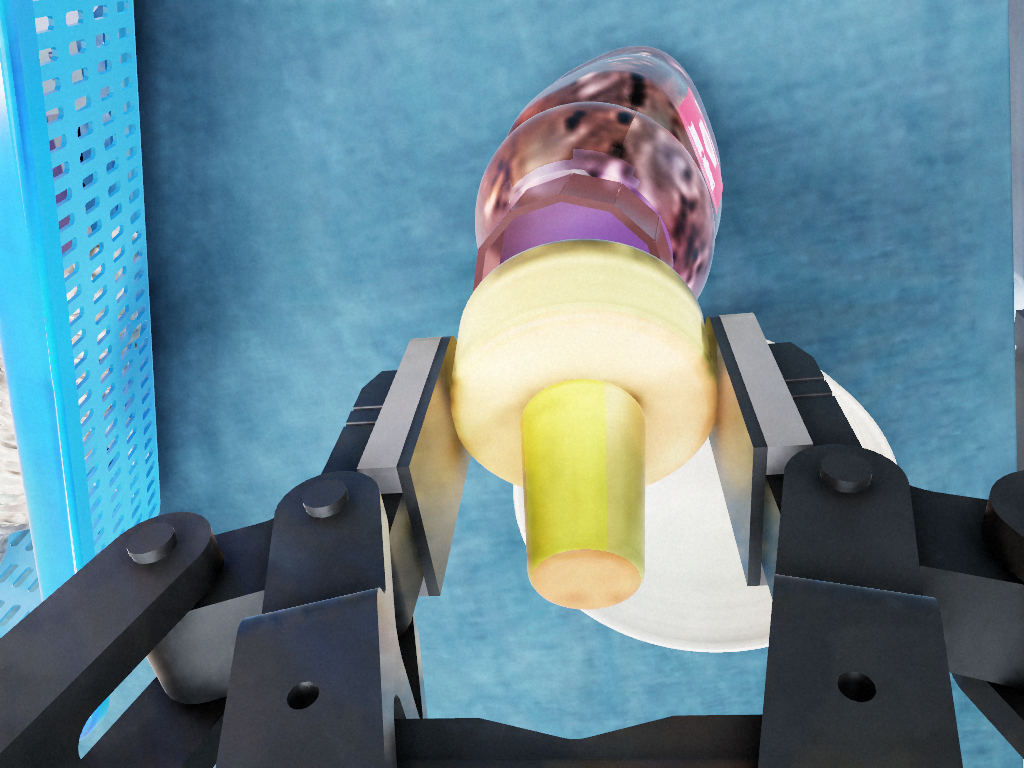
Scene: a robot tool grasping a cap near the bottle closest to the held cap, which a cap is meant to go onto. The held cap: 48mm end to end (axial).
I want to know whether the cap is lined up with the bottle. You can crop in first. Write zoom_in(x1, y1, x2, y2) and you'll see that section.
zoom_in(370, 180, 910, 720)
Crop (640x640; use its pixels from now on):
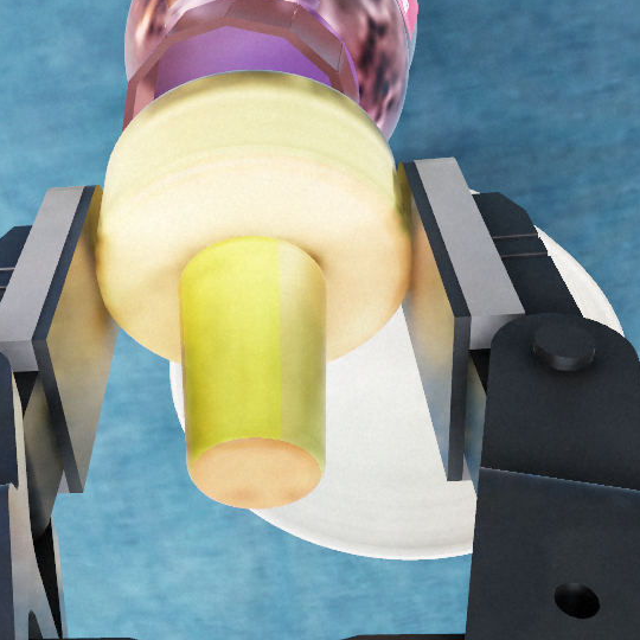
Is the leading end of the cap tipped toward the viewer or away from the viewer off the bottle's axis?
toward
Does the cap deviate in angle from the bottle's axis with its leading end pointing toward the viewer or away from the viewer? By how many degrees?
12 degrees toward
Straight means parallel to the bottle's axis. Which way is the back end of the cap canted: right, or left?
It's canted right.
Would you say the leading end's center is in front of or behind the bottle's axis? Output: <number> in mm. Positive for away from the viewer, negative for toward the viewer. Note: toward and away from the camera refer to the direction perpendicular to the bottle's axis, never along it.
3.5
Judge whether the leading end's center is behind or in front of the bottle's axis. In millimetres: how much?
3.5 mm behind
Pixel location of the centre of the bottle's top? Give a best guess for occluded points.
[234, 134]
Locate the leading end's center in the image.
[249, 186]
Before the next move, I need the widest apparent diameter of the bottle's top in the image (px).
233
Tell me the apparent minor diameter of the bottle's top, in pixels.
216
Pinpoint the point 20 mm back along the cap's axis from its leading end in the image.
[251, 287]
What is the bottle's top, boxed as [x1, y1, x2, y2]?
[122, 18, 352, 237]
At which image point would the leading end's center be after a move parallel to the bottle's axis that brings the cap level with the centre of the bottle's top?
[256, 164]
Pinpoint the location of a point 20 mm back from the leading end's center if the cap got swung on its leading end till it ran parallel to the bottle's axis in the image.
[228, 252]
